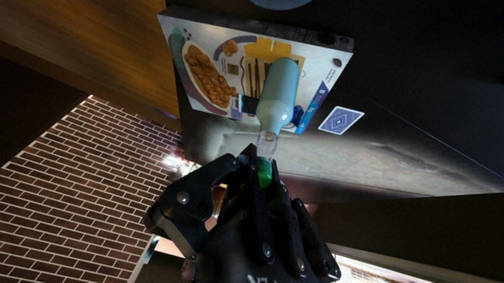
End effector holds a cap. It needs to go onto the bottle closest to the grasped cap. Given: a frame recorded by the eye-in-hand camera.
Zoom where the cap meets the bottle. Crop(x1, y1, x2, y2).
crop(210, 120, 310, 220)
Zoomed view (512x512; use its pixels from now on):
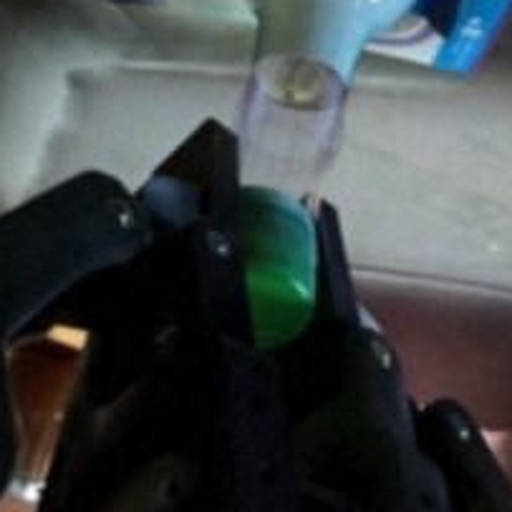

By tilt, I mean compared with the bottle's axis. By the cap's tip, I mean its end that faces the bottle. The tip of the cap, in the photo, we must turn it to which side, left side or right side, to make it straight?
right

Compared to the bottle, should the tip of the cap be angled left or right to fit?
Right.

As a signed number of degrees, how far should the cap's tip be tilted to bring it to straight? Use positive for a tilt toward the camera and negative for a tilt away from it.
+23°

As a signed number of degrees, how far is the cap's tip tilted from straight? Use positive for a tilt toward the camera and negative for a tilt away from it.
-23°

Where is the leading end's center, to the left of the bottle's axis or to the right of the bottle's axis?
Left

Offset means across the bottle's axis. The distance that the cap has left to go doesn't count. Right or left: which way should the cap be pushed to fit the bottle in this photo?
It should be pushed to the right.
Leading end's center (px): (251, 231)
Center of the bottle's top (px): (268, 206)
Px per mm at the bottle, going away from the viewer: 2.0
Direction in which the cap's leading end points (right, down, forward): [0.08, -0.59, 0.80]
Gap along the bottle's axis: 6.2 mm
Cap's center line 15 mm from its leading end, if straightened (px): (233, 300)
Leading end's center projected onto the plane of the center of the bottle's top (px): (258, 204)
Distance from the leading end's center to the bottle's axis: 2.3 mm
